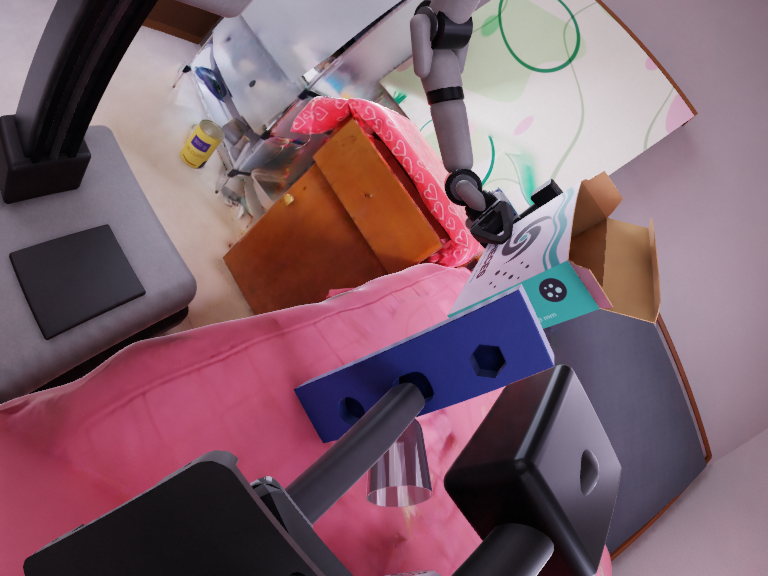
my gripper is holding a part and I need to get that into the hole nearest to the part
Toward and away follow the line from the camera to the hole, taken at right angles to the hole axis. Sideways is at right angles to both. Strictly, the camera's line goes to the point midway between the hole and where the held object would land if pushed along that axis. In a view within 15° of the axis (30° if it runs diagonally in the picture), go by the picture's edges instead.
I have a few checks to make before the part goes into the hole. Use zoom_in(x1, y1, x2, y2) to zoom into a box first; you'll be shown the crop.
zoom_in(330, 340, 470, 480)
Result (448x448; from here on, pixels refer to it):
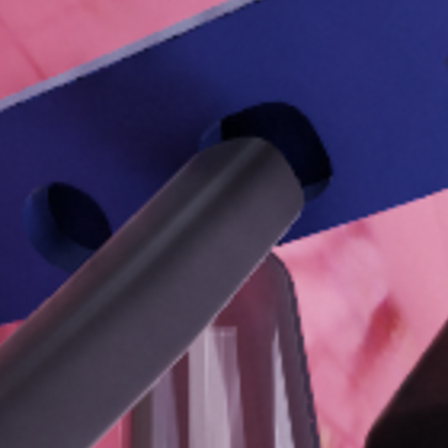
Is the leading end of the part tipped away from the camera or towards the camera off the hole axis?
towards
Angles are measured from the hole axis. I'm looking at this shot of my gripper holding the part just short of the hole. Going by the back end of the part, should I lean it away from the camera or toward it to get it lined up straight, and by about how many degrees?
Toward the camera, 9°
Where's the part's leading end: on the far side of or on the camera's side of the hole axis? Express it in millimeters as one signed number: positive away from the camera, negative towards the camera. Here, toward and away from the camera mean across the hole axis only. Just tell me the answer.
4.6
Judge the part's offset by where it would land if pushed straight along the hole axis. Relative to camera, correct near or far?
Near
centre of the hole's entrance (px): (264, 160)
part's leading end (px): (247, 183)
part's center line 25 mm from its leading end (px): (188, 249)
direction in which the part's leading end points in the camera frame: [0.49, -0.28, 0.83]
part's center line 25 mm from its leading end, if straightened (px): (198, 238)
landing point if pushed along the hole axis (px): (253, 176)
